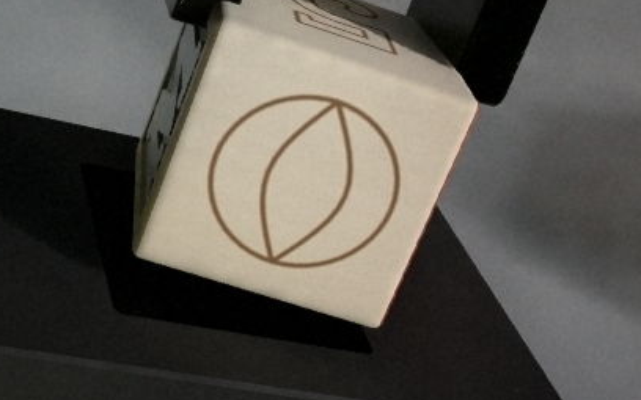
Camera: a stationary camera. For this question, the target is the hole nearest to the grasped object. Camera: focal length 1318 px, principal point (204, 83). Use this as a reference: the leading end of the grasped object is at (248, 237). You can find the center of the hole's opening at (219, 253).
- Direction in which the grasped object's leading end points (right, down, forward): [-0.34, 0.89, 0.32]
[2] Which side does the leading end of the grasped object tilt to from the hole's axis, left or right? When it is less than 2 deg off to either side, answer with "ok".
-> ok
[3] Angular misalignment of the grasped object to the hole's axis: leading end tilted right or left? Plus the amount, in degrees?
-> Right, 1 deg
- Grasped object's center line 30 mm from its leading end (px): (336, 20)
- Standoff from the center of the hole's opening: 3.2 mm
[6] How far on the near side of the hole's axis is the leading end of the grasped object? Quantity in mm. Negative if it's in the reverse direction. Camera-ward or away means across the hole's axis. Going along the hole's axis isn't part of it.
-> -1.1
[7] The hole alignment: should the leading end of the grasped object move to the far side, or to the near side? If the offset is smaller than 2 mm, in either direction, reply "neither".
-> neither
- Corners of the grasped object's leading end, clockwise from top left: (134, 153), (346, 219), (380, 334), (128, 258)
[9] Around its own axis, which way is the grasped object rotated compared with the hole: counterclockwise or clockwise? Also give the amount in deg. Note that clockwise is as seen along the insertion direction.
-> Clockwise, 12 deg
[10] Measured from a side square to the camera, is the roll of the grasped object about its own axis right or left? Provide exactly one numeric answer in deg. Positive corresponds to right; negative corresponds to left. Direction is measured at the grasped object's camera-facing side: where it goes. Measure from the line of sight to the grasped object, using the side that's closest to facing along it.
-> 13
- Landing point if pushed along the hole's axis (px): (239, 257)
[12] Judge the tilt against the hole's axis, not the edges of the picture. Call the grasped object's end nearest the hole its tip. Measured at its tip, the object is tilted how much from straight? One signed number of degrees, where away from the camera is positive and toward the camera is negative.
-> -4°
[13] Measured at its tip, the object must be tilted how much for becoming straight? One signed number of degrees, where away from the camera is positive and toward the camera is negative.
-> +4°
